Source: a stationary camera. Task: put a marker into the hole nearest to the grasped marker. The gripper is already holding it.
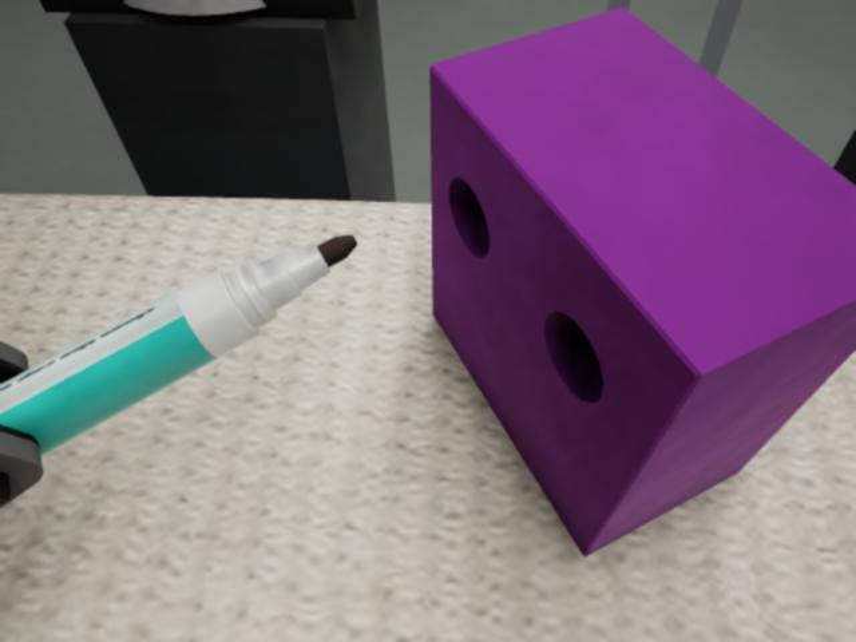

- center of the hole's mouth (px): (468, 218)
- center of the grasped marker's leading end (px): (355, 239)
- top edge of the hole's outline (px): (454, 177)
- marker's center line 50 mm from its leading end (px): (137, 357)
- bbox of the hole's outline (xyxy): [448, 177, 489, 258]
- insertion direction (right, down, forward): [0.90, -0.37, 0.25]
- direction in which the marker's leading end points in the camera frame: [0.87, -0.49, 0.09]
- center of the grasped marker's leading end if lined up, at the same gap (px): (360, 258)
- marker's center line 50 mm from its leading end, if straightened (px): (110, 327)
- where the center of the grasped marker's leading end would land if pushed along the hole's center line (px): (466, 199)

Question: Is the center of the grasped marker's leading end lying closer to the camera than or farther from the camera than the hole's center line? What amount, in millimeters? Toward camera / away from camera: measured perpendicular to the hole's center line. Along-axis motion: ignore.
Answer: closer, 2.8 mm

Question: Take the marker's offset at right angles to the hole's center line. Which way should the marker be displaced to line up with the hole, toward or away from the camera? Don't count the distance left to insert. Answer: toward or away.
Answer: away

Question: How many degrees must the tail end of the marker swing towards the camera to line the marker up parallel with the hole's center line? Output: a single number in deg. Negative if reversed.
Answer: +8

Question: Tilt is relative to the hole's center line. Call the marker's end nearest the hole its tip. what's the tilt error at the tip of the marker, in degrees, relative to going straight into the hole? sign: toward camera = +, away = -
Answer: +8°

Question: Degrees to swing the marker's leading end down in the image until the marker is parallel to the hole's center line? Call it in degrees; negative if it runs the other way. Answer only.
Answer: +8
